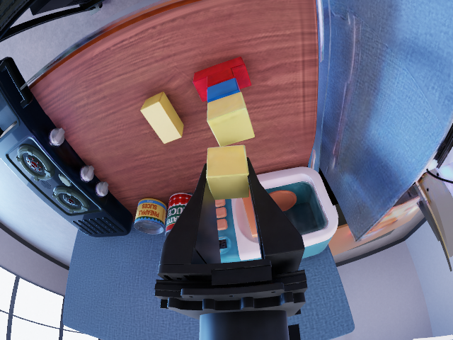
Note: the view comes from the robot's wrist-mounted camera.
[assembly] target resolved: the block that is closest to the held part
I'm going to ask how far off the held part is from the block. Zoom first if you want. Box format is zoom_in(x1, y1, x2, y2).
zoom_in(170, 90, 300, 220)
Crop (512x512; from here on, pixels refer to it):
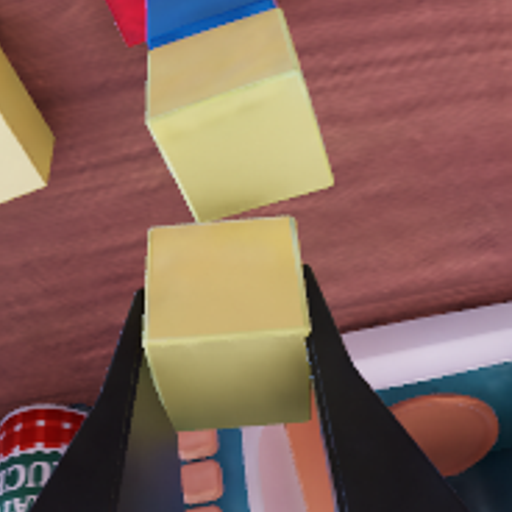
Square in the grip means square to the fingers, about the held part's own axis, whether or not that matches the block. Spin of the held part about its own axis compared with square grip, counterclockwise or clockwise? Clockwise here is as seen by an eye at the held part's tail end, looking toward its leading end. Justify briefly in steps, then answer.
Across its leading end, its midline runs from [158, 277] to [297, 265]
Square in the fingers, that would run from [159, 282] to [296, 260]
So it's rolled about 6° clockwise
Answer: Clockwise
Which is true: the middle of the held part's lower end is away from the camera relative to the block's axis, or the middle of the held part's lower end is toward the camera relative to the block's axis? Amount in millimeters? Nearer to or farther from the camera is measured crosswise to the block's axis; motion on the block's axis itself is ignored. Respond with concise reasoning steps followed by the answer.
Leading end at [227, 271], block at [245, 154]
Gap along the axis ≈ 8.5 mm
Pushed straight on, it lands at [224, 243]
Its miss has a component of 86.8 px away from the camera
Scale that way ≈ 3.78 px/mm
Offset = 86.8 / 3.78 = 23.0 mm
Answer: 23.0 mm away
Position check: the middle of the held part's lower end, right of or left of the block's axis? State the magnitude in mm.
6.4 mm left
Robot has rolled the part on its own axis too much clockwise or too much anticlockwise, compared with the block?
clockwise
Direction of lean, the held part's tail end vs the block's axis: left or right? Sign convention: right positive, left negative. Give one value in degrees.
-2
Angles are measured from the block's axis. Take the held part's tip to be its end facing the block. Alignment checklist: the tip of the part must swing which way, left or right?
left
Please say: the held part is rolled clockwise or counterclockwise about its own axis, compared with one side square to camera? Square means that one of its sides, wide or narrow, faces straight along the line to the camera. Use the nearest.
Counterclockwise
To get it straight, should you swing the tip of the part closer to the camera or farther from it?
farther
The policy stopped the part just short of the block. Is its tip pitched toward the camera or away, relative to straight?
Its tip is pitched toward the camera.
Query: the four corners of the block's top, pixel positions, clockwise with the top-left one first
[143, 120], [300, 69], [338, 186], [196, 228]
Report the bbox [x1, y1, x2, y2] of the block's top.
[143, 69, 338, 228]
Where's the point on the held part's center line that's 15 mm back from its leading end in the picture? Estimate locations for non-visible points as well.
[230, 327]
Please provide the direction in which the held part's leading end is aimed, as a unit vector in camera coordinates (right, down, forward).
[-0.03, -0.76, 0.65]
